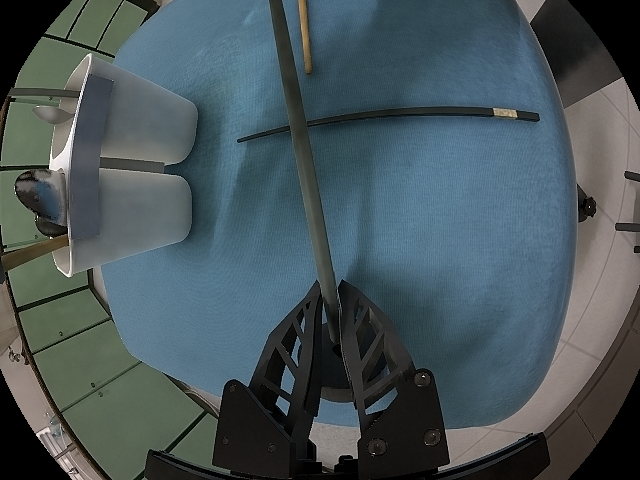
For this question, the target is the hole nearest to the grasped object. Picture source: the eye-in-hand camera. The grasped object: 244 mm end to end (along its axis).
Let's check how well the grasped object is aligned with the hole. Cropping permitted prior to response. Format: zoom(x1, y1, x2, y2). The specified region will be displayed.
zoom(300, 300, 400, 400)
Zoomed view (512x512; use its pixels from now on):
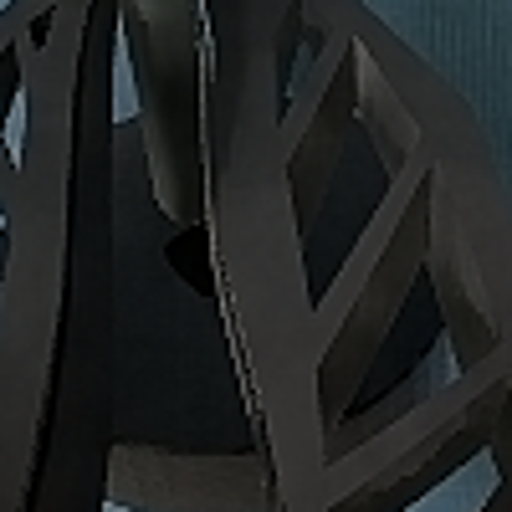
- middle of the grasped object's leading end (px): [194, 206]
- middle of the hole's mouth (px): [220, 252]
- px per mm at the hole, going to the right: 8.3
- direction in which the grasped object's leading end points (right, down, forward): [0.17, 0.92, 0.35]
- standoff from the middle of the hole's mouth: 13.6 mm
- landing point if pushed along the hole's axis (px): [206, 279]
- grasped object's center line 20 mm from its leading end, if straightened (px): [173, 77]
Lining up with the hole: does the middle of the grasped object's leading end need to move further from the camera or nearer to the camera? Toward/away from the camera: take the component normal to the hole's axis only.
further
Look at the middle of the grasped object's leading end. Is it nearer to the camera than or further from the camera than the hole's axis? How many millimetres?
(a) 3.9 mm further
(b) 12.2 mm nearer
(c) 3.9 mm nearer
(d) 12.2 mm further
c
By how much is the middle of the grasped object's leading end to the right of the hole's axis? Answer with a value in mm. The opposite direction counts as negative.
-2.2
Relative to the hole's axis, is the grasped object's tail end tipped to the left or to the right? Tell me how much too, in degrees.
left, 0.7°
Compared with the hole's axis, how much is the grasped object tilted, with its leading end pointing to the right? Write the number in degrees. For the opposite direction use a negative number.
0.7
